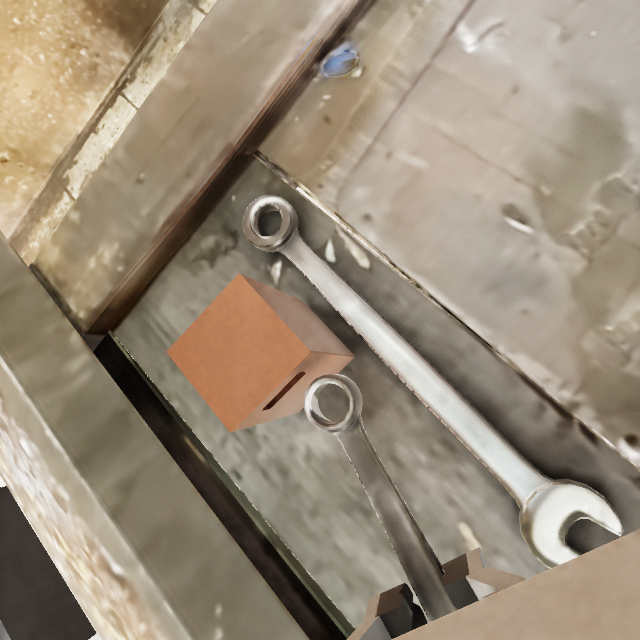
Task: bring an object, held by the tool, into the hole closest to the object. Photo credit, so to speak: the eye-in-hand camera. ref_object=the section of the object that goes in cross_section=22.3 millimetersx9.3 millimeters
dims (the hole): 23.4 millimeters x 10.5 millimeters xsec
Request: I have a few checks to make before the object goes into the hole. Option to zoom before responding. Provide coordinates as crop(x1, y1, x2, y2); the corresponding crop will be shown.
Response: crop(190, 270, 560, 640)
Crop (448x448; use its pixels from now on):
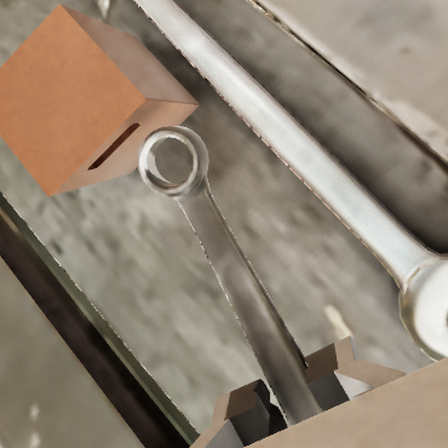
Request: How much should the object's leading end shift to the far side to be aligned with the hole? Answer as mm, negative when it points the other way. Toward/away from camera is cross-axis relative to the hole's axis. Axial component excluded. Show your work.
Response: Leading end at (156, 130), hole at (114, 146)
Gap along the axis ≈ 7.5 mm
Pushed straight in, it lands at (142, 114)
Its miss has a component of 5.8 px to the near side
Scale that way ≈ 0.64 px/mm
Offset = 5.8 / 0.64 = 9.1 mm
So: 9.1
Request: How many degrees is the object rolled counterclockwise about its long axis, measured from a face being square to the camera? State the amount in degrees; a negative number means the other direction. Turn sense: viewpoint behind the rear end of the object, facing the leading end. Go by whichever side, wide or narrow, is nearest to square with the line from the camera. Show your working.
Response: Across its leading end, its midline runs from (143, 138) to (170, 122)
Square to the camera, that would run from (141, 138) to (171, 122)
So it's rolled about 20° counterclockwise
So: 20
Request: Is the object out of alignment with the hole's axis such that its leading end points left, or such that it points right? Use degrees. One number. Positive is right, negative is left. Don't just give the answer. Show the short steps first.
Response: Leading end at (156, 130)
50 mm back along its center line: (233, 273)
If it were straight, that would be at (265, 250)
The difference has a component of 38.9 px left
At about 3.3 px/mm, that's 38.9 / 3.3 = 11.8 mm
Its rear end leans asin(11.8 / 50) = 14° that way, so its leading end points right
So: 14
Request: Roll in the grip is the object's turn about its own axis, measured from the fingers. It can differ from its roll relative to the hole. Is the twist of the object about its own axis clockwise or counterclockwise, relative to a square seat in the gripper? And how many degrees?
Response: 6° counterclockwise
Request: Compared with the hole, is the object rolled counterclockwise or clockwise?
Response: Counterclockwise
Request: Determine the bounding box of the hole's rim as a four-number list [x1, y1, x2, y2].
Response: [85, 122, 142, 170]
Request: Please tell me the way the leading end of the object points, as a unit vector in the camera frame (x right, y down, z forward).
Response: [-0.47, -0.84, 0.26]
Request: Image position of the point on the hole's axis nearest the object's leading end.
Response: (128, 162)
